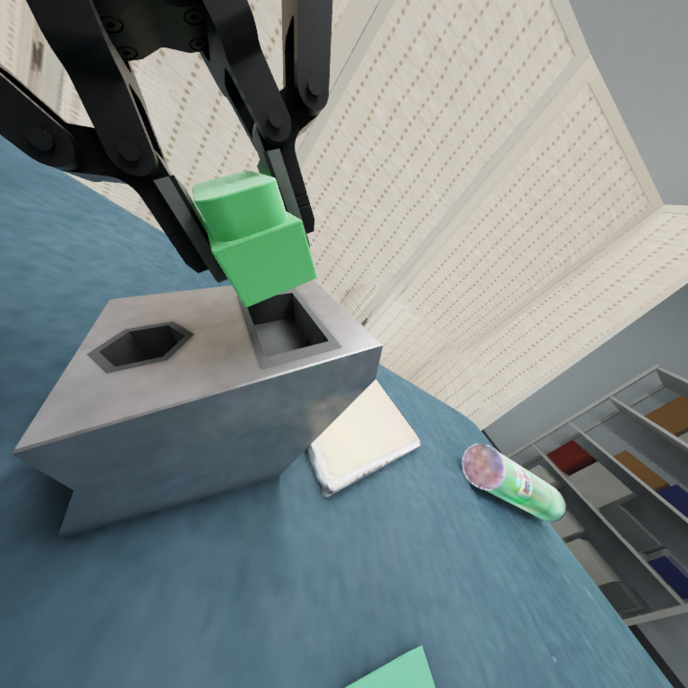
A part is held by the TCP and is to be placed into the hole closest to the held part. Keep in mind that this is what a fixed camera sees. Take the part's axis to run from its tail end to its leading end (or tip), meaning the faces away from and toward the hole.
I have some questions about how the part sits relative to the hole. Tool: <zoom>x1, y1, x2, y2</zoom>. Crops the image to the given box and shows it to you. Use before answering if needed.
<zoom>150, 150, 430, 430</zoom>
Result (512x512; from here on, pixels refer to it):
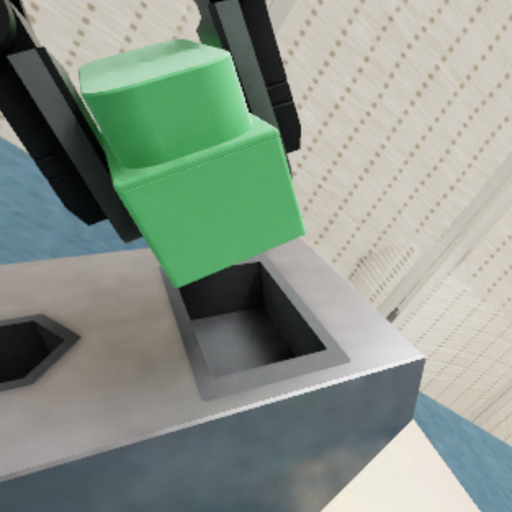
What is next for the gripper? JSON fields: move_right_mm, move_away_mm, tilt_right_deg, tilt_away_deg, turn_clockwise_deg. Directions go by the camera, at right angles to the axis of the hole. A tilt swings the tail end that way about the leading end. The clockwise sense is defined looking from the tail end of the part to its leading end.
{"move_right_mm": 5.1, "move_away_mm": 1.0, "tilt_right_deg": 15, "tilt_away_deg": 5, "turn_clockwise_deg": 0}
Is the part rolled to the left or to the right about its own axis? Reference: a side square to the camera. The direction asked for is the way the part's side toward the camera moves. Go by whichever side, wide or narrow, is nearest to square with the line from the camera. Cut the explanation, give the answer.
Right
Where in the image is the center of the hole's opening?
[241, 307]
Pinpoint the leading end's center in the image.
[210, 212]
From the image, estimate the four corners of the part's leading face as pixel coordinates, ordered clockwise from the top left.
[140, 196], [233, 163], [307, 233], [175, 289]
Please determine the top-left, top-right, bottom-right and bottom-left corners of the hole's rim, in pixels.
[173, 273], [260, 261], [327, 349], [212, 378]
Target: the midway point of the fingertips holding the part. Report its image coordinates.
[197, 181]
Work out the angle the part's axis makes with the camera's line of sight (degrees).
69°
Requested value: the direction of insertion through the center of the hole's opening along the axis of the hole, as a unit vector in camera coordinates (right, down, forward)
[-0.07, 0.80, 0.60]
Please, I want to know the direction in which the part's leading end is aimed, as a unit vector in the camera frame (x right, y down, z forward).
[0.16, 0.68, 0.71]
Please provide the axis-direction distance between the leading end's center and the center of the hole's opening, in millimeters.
31 mm
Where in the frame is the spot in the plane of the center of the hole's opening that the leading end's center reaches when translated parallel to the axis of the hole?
[225, 310]
